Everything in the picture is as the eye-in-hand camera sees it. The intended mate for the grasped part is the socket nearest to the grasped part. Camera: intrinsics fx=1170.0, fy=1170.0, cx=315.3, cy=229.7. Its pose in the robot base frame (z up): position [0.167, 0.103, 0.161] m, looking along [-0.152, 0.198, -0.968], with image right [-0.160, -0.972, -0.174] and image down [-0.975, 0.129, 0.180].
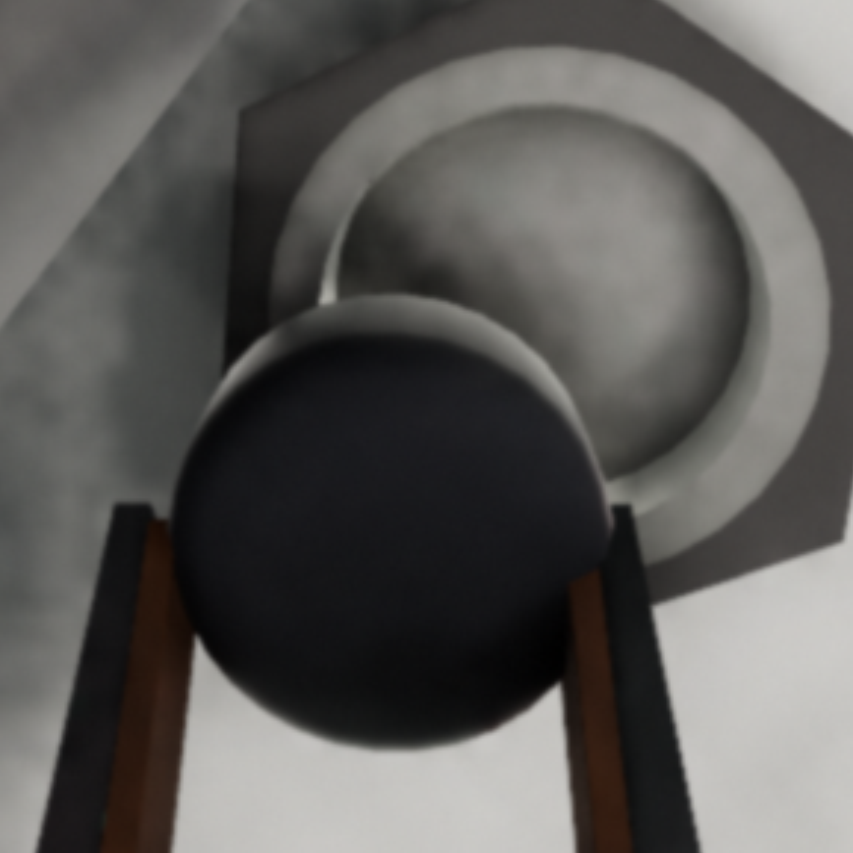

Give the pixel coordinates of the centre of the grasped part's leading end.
x=391, y=482

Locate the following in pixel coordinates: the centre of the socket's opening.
x=537, y=324

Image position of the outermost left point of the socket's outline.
x=320, y=289

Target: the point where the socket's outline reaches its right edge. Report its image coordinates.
x=767, y=362

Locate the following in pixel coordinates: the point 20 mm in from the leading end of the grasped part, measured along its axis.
x=385, y=566

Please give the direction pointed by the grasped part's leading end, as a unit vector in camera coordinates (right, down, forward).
[0.09, -0.19, 0.98]

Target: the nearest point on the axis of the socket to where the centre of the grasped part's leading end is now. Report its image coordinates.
x=538, y=342

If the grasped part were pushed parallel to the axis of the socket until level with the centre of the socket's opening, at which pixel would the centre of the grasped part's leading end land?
x=398, y=458

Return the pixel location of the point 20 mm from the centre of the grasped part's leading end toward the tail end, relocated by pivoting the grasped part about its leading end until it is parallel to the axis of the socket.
x=367, y=563

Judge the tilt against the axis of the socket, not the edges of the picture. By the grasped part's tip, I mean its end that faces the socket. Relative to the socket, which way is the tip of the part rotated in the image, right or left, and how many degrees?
Left, 4.9 degrees

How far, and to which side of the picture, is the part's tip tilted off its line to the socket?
4.9° to the left

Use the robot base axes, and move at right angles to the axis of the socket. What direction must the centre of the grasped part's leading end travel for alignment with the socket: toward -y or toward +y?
-y

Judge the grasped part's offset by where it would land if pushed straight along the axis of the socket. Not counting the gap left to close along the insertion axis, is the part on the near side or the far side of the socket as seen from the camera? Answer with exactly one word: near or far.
far

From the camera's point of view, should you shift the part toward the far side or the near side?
The near side

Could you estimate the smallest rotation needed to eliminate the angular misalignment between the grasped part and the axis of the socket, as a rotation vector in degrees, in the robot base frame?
[-5, 1, 0]

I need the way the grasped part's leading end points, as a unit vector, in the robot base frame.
[0.02, 0.08, -1.00]

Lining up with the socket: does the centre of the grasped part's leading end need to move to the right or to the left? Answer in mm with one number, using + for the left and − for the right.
-13.3

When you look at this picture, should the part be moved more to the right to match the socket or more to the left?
right

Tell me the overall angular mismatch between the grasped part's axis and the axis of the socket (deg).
4.9°
